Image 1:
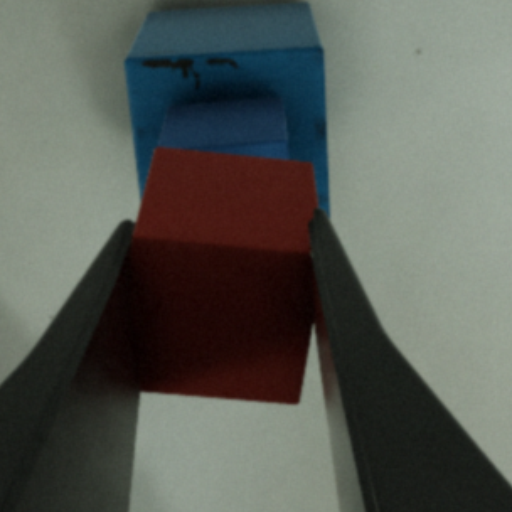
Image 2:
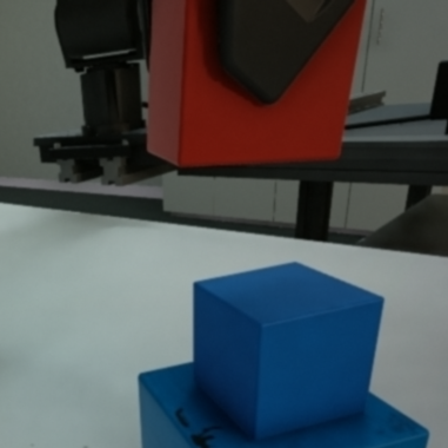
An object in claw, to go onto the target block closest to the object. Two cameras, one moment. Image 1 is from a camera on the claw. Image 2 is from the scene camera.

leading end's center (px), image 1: (226, 222)
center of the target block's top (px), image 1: (227, 205)
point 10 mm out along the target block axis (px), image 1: (226, 227)
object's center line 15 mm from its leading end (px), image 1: (223, 271)
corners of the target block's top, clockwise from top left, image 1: (154, 150), (288, 140), (297, 258), (169, 268)
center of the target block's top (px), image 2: (280, 287)
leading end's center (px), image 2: (231, 155)
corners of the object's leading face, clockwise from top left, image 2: (146, 151), (273, 145), (340, 159), (178, 167)
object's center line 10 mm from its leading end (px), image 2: (236, 100)
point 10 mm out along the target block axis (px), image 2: (284, 245)
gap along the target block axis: 30.2 mm
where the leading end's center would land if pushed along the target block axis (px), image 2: (228, 295)
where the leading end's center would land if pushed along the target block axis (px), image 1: (231, 155)
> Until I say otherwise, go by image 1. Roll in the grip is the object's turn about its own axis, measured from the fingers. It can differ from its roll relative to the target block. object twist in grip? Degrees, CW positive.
+10°
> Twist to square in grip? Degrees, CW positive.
-10°
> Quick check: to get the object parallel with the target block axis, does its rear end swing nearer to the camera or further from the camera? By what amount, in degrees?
4° nearer
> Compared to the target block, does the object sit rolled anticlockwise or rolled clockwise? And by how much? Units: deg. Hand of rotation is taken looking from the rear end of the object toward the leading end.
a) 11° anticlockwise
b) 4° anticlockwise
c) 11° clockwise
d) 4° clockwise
c
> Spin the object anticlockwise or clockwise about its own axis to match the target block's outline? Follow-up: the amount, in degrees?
11° anticlockwise
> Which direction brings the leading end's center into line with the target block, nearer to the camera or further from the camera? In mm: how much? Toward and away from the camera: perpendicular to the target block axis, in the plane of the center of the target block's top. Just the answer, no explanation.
12.4 mm further
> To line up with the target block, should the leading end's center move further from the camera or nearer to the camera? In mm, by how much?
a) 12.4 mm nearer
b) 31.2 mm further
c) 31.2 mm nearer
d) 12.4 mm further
d
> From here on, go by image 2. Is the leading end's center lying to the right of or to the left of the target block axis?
left
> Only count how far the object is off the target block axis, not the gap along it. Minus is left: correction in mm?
11.2 mm
